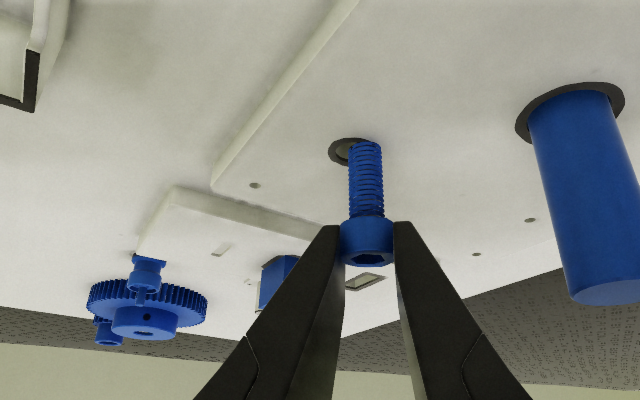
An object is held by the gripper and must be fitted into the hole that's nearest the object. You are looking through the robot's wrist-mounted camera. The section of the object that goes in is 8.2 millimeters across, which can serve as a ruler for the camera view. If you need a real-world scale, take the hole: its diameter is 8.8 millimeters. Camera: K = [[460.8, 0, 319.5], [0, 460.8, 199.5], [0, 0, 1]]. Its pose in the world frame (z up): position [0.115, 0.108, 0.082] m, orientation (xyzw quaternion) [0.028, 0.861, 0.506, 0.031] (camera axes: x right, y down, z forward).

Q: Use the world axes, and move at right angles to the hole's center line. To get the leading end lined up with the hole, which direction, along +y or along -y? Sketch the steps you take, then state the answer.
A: Move right ≈ -3.0 mm, along [-1.00, 0.00, 0.00]
Move farther from the camera ≈ 2.0 mm, along [0.00, 1.00, 0.00]
y: -3.0 × 0.0 + 2.0 × 1.0 = 2.0 mm
Answer: +y
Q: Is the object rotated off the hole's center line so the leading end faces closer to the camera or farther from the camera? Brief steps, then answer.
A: If it were straight, the object would be seen about 55° from end-on
It's seen about 59° from end-on
Its tail end leans 59 - 55 = 4° farther from the camera, so its leading end points closer to the camera
Answer: Closer
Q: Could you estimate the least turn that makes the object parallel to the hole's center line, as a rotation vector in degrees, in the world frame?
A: [4, 0, 0]
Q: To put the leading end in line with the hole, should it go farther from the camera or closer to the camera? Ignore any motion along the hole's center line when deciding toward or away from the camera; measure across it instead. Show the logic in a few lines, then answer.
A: Leading end at (364, 149), hole at (352, 152)
Gap along the axis ≈ 0.7 mm
Pushed straight in, it lands at (364, 147)
Its miss has a component of 4.7 px closer to the camera
Scale that way ≈ 2.31 px/mm
Offset = 4.7 / 2.31 = 2.0 mm
Answer: Farther
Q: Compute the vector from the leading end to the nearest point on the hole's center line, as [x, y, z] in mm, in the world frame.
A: [3.0, 2.0, 0.0]
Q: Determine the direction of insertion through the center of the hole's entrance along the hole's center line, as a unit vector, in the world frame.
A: [0.00, 0.00, -1.00]
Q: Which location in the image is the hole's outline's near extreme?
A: (352, 142)
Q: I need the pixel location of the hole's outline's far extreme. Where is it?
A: (353, 162)
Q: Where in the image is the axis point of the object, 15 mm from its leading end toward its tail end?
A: (366, 205)
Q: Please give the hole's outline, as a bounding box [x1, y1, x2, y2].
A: [335, 142, 370, 162]
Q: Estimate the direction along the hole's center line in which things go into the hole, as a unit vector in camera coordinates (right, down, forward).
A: [0.03, -0.87, 0.49]
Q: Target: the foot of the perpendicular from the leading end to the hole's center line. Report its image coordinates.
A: (352, 154)
